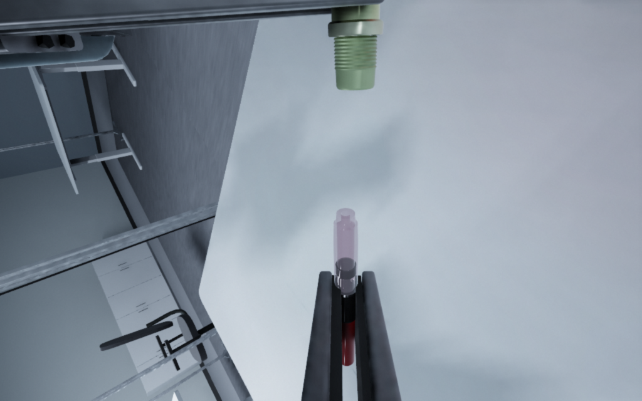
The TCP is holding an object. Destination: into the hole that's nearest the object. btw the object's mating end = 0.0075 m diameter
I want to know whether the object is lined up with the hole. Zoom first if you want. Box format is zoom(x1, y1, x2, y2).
zoom(160, 0, 510, 350)
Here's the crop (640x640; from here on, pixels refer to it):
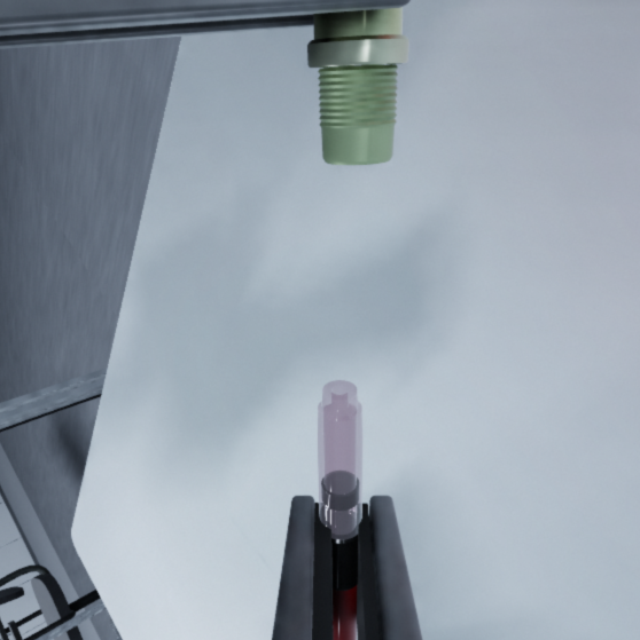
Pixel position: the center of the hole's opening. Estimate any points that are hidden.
(357, 160)
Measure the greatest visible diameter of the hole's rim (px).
60 px
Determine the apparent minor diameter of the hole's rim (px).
8 px
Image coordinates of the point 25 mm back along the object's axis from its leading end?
(340, 505)
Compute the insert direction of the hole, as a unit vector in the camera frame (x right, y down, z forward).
[-0.04, -0.90, -0.43]
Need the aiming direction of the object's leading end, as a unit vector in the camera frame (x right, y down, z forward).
[-0.05, -0.84, -0.53]
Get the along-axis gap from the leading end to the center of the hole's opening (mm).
35 mm
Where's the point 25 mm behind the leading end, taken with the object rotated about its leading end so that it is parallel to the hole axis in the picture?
(341, 516)
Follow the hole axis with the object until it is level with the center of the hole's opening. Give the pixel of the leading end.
(336, 154)
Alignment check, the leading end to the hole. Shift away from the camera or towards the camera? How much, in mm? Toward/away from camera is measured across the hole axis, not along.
towards, 7 mm
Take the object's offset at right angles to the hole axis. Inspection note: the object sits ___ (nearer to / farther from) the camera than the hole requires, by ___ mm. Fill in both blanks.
Farther from, 7 mm
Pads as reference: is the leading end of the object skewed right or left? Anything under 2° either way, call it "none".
none
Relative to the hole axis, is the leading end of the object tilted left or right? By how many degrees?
0°
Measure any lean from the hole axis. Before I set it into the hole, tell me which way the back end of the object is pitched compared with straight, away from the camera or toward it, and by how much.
Away from the camera by 6°
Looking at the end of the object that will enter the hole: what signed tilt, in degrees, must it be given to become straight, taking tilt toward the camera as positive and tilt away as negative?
-6°
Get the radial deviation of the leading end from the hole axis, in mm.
7 mm
